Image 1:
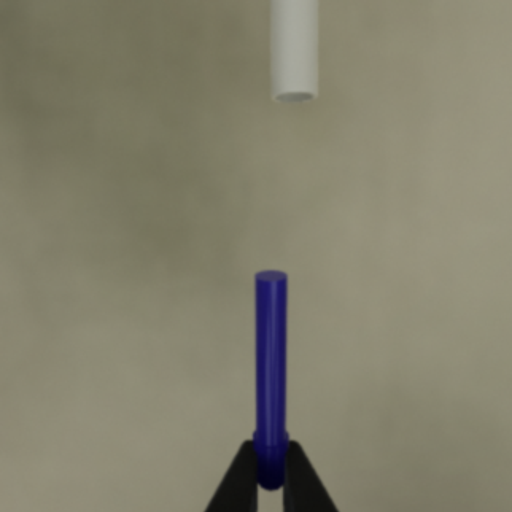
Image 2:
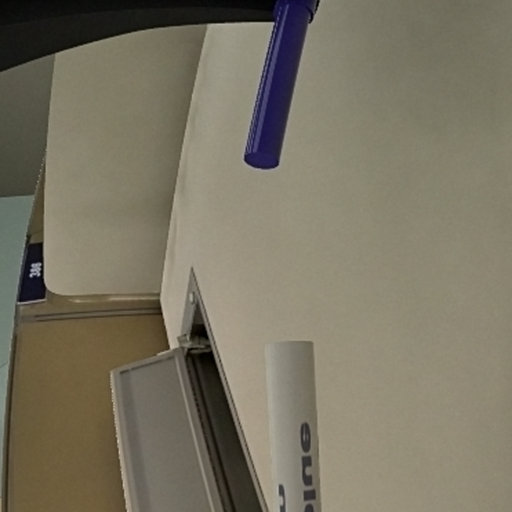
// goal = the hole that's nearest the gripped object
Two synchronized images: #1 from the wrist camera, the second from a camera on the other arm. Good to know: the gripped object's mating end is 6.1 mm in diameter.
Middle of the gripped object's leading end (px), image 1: (271, 275)
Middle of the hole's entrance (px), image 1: (294, 97)
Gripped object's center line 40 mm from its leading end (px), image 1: (270, 448)
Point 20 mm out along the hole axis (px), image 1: (294, 211)
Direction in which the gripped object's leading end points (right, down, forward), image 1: [-0.02, -0.92, -0.40]
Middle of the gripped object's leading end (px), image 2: (261, 161)
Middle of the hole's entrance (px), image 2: (289, 343)
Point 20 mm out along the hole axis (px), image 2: (284, 232)
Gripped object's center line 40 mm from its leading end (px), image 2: (296, 3)
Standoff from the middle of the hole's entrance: 31 mm
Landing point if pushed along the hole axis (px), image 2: (268, 340)
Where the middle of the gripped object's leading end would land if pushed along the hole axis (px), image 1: (269, 90)

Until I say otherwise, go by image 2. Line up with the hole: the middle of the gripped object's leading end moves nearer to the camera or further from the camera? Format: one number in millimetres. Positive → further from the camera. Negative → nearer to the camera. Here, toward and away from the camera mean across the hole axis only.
+6

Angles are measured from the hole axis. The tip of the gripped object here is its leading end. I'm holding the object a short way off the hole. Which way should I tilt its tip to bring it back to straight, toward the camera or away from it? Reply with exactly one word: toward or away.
away

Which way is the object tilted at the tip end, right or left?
Left

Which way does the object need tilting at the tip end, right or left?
Right

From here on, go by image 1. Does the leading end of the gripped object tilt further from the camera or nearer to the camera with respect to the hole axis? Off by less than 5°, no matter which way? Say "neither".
Nearer

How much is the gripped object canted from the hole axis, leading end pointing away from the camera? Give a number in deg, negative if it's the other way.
-11.2
